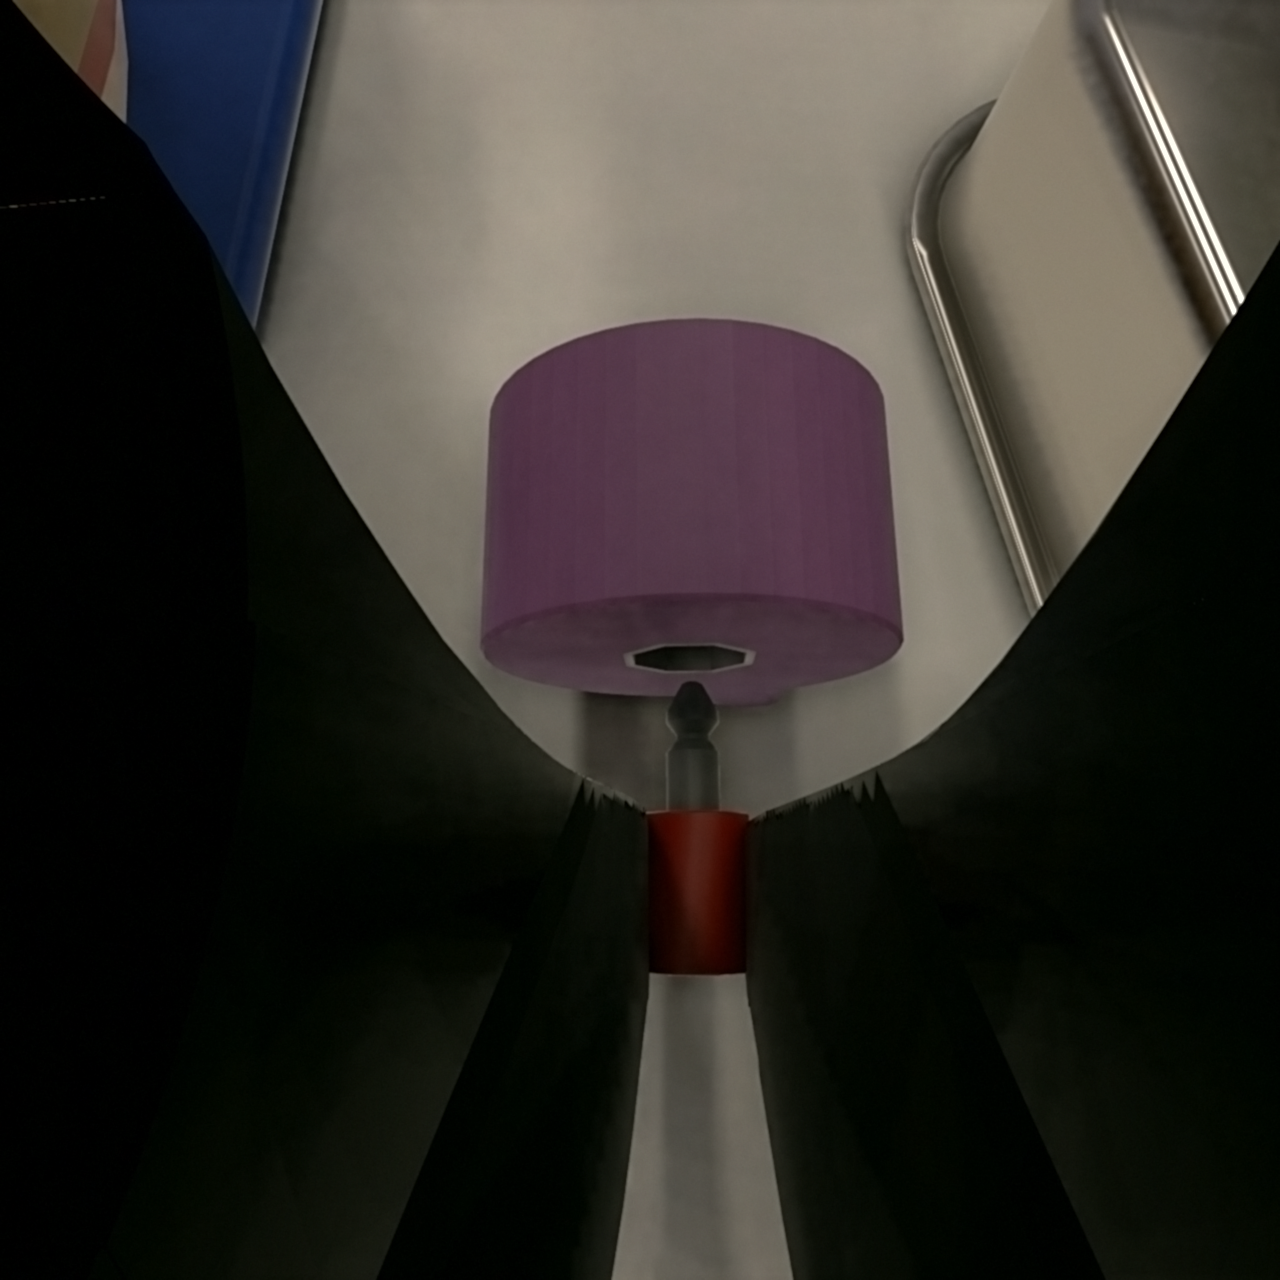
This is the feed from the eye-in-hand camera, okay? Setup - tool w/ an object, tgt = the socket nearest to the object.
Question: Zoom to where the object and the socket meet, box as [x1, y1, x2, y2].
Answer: [430, 590, 870, 1030]
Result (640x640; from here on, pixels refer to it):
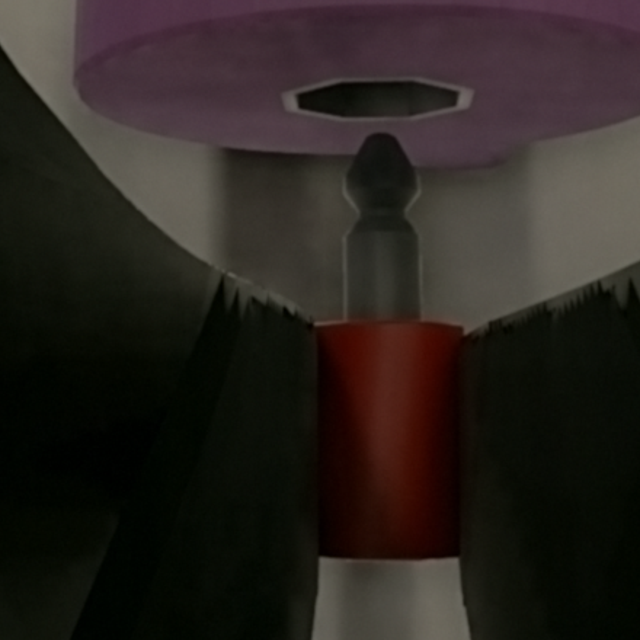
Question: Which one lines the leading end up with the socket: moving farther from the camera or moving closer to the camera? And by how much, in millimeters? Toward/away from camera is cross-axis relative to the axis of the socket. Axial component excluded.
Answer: Closer, 4.3 mm
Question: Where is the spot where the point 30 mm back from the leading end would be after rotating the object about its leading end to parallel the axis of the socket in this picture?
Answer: (388, 530)
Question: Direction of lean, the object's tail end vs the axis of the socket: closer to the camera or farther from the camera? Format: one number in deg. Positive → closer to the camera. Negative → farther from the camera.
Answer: 1
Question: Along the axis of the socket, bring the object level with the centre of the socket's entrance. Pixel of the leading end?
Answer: (380, 112)
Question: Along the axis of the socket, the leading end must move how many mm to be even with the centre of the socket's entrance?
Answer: 1.8 mm
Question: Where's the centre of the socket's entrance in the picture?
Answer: (377, 100)
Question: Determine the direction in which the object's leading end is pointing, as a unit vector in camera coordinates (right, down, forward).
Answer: [0.00, -0.96, 0.27]
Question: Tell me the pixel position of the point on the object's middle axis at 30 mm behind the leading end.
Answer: (386, 531)
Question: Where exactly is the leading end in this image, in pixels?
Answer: (380, 134)
